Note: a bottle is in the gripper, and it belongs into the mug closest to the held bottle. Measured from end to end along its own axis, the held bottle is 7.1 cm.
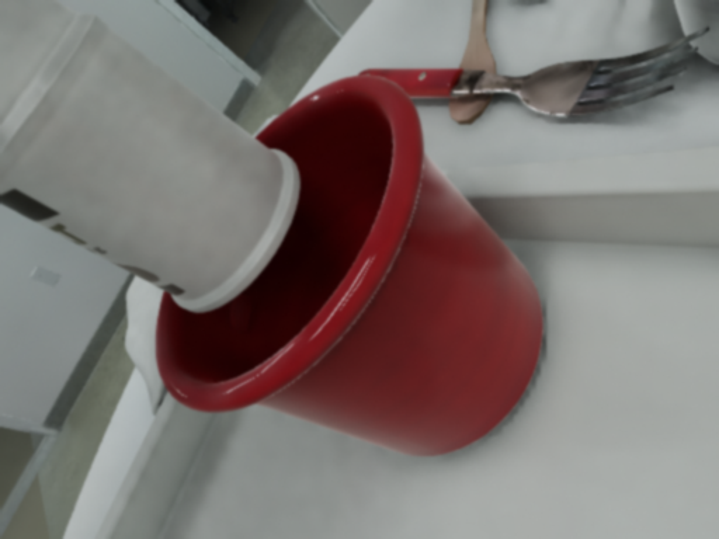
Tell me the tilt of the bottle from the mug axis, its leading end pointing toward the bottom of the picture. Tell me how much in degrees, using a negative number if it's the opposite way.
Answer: 2
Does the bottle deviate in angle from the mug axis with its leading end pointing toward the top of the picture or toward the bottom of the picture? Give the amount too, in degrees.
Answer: down, 2 degrees
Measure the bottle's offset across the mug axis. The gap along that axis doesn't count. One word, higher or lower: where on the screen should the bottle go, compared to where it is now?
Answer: higher
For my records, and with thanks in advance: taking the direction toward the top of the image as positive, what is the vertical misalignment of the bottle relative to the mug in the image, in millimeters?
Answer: -5.4 mm
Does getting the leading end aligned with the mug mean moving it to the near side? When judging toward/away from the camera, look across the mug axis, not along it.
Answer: yes
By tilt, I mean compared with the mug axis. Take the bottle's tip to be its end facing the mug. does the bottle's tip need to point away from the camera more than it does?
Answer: no
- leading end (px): (234, 229)
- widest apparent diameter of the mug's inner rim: 339 px
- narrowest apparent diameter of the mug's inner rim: 152 px
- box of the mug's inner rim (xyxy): [167, 86, 391, 383]
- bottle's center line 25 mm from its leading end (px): (144, 171)
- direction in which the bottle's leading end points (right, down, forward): [0.61, 0.45, 0.66]
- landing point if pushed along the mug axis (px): (244, 235)
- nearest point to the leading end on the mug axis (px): (253, 215)
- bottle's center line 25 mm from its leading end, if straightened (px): (140, 173)
